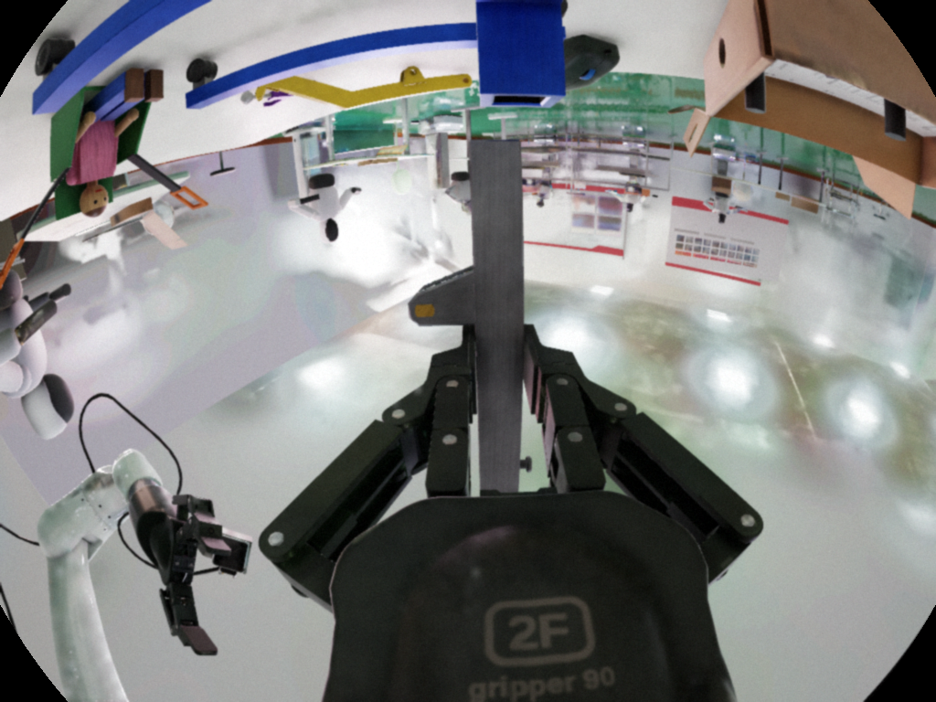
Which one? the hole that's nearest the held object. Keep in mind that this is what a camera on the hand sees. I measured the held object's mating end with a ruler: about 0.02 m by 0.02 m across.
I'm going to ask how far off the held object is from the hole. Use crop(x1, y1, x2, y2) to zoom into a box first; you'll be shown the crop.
crop(360, 20, 650, 310)
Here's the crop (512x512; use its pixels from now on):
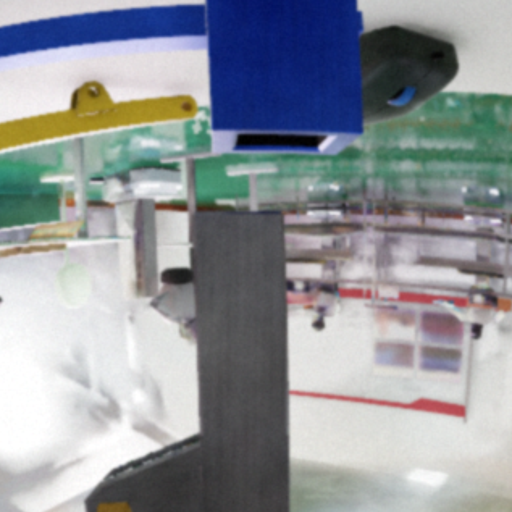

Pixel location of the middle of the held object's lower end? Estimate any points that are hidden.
x=236, y=219

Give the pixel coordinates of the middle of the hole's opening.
x=281, y=142

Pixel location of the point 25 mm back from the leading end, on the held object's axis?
x=239, y=323

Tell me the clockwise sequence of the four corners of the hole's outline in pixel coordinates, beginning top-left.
x=236, y=134, x=334, y=136, x=319, y=151, x=233, y=149

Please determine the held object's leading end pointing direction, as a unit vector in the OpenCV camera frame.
[-0.04, -0.94, -0.34]

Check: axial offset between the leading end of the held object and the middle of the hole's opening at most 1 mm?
no

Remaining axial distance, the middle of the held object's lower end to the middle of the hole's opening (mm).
19.4 mm

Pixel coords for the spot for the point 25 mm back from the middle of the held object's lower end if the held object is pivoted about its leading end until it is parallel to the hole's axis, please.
x=238, y=323

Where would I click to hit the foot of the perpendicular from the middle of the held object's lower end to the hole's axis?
x=283, y=220

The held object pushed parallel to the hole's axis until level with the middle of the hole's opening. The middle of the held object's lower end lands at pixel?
x=233, y=140

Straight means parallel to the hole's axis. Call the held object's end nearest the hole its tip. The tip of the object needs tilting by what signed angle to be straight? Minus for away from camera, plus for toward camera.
+9°

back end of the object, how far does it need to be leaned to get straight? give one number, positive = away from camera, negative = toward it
+9°

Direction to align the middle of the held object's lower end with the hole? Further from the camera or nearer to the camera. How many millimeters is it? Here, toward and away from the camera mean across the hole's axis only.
Hard to tell from this view: somewhere between 2.0 mm nearer and 7.0 mm further. A closer look or another angle would help.

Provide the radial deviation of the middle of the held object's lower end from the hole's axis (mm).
11.4 mm
